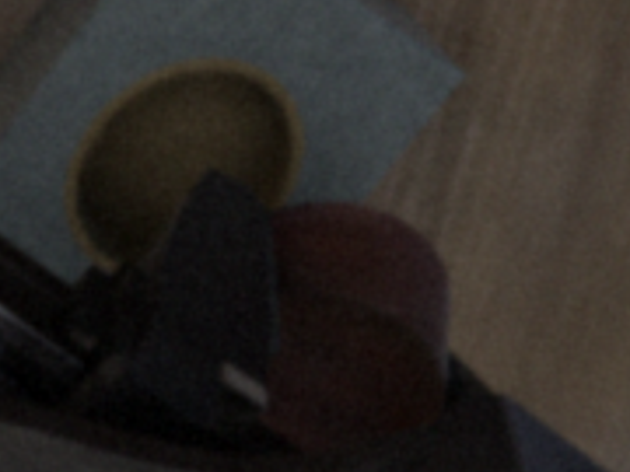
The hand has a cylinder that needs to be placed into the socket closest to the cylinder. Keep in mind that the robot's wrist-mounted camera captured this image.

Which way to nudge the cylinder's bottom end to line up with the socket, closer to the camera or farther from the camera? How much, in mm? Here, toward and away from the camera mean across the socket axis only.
closer, 5 mm
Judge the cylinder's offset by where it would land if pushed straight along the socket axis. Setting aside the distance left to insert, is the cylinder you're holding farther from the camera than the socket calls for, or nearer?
Farther
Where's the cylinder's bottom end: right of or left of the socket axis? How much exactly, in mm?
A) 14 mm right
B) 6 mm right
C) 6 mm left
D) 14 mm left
A
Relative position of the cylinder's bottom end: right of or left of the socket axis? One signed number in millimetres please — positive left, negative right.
-14
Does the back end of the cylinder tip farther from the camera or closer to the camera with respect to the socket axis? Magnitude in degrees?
farther, 2°
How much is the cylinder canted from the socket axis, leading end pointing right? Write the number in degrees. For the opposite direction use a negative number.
+24
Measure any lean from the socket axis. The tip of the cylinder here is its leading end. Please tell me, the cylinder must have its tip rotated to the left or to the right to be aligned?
To the left.
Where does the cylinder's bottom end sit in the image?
(321, 299)
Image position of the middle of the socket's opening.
(185, 173)
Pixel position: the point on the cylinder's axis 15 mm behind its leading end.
(306, 380)
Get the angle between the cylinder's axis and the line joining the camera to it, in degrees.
46°
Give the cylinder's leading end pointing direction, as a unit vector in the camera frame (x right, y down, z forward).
[0.21, -0.49, 0.85]
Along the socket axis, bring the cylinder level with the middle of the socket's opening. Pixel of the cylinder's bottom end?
(267, 171)
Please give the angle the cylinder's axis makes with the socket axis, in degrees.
24°
